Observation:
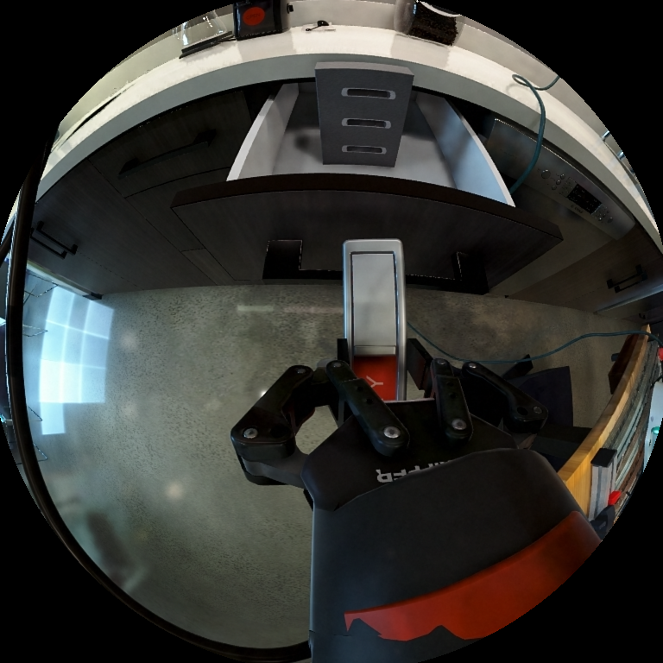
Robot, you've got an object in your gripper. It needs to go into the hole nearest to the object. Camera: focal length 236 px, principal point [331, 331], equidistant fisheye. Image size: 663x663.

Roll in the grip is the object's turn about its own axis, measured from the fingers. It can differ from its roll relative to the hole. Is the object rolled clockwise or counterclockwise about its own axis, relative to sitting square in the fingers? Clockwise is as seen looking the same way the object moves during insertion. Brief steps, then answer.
Across its leading end, its midline runs from [344, 240] to [399, 238]
Square in the fingers, that would run from [344, 238] to [398, 240]
So it's rolled about 9° counterclockwise
Final answer: counterclockwise
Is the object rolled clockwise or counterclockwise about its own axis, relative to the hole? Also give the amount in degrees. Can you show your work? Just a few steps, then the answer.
Across its leading end, its midline runs from [344, 240] to [399, 238]
Matched to the hole, that would run from [344, 238] to [399, 239]
So it's rolled about 7° counterclockwise
Final answer: counterclockwise, 7°
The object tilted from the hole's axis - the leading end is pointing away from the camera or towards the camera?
towards
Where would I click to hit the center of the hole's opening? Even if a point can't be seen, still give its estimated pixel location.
[366, 122]
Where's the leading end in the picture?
[372, 238]
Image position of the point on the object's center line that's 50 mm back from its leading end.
[375, 302]
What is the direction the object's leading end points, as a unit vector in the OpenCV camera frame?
[-0.01, -1.00, 0.02]
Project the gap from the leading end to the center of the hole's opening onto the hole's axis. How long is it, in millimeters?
Unclear at this size: about 165 to 199 mm. A closer look would help.
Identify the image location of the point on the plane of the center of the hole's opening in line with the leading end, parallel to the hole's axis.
[360, 122]
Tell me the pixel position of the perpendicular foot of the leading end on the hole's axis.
[381, 239]
